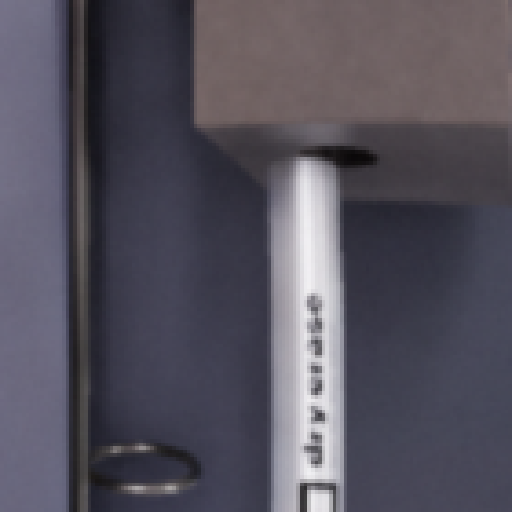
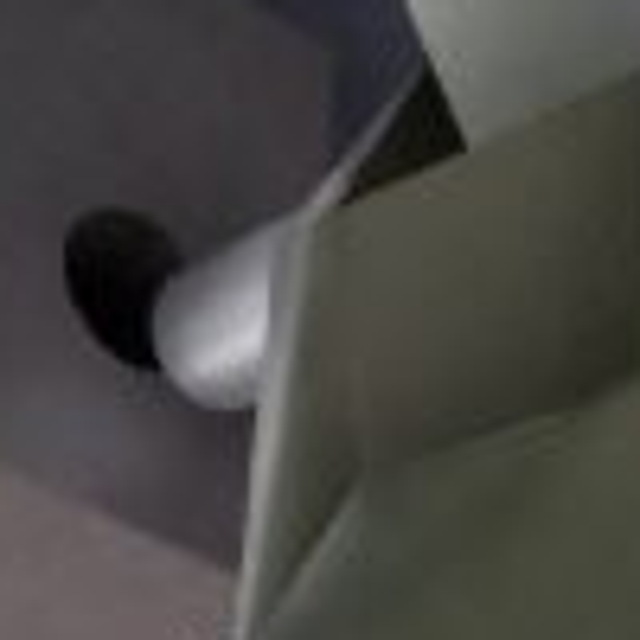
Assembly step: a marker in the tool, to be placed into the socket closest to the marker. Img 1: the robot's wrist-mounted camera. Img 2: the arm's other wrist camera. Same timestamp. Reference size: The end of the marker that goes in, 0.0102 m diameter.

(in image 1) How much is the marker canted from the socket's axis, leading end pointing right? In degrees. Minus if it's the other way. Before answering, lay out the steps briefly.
Leading end at (302, 165)
30 mm back along its center line: (307, 359)
If it were straight, that would be at (299, 361)
The difference has a component of 7.8 px right
At about 6.88 px/mm, that's 7.8 / 6.88 = 1.1 mm
Its back end leans asin(1.1 / 30) = 2° that way, so its leading end points left
So: -2

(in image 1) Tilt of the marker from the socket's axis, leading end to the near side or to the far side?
far side

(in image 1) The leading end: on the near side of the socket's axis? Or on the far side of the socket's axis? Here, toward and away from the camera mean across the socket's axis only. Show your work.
Image 1: leading end at (302, 165), socket at (337, 156)
Image 2: leading end at (206, 343), socket at (135, 289)
Let g be the gap along the axis, d the offset away from image 1's camera, and s the offset to the right in image 1
s ≈ -5.2 mm
In image 1 it looks 1.5 mm out along the axis: 0.97 g + 0.26 d = 1.5
In image 2 it looks 5.6 mm across the axis (down is positive): -0.51 d - 0.86 s = 5.6
Solving: g = 2.1 mm, d = -2.2 mm
So: near side

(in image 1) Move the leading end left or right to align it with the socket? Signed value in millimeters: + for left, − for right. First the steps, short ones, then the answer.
Leading end at (302, 165), socket at (337, 156)
Gap along the axis ≈ 2.2 mm
Pushed straight in, it lands at (302, 151)
Its miss has a component of 35.4 px left
Scale that way ≈ 6.76 px/mm
Offset = 35.4 / 6.76 = 5.2 mm
So: -5.2

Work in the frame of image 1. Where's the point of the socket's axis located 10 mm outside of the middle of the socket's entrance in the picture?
(337, 219)

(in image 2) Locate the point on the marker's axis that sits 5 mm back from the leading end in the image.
(253, 318)

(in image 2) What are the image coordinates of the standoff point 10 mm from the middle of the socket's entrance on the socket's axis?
(237, 230)

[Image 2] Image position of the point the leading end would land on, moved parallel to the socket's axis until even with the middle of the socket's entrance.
(183, 355)

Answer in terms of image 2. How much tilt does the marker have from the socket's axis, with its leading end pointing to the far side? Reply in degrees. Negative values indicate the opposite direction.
6

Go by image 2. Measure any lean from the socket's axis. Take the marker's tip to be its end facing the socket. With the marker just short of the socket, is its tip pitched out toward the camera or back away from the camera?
Back away from the camera
